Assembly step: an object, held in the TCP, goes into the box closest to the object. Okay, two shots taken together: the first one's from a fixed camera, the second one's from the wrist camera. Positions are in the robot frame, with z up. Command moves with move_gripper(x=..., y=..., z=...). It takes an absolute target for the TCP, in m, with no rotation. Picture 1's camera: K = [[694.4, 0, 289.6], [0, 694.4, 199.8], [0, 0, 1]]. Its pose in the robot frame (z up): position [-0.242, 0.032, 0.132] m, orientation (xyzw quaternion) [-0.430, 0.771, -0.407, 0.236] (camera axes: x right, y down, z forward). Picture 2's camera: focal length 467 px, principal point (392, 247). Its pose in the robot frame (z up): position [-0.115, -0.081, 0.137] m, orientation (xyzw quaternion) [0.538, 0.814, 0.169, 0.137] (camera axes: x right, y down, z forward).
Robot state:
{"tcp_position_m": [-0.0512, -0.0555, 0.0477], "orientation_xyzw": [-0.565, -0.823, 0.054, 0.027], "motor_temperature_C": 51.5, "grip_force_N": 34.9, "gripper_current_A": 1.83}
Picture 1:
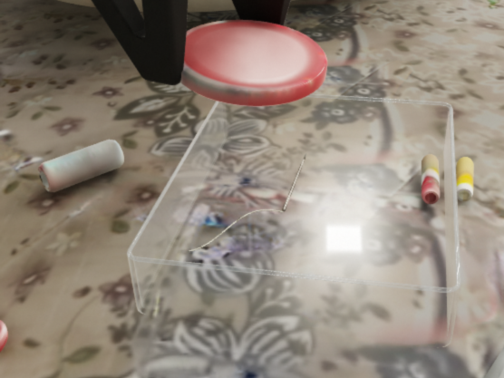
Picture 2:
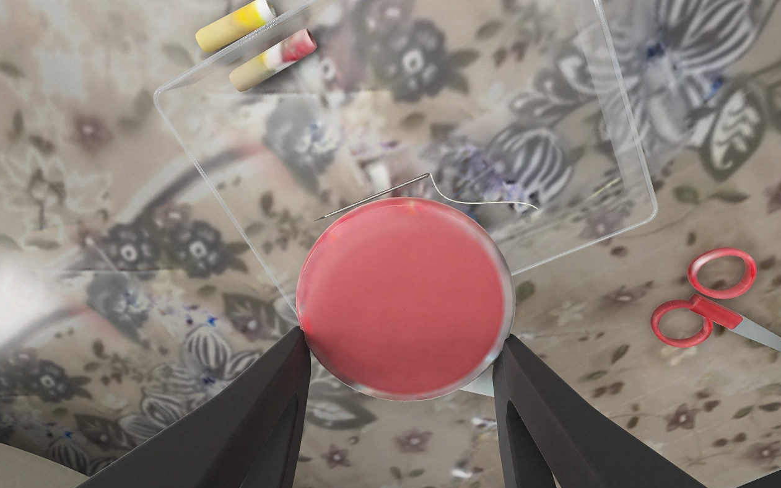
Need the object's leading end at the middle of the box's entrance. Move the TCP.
move_gripper(x=-0.0754, y=-0.0642, z=0.0215)
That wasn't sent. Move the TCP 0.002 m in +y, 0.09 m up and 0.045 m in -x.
move_gripper(x=-0.0962, y=-0.0535, z=0.1377)
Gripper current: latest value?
1.83 A
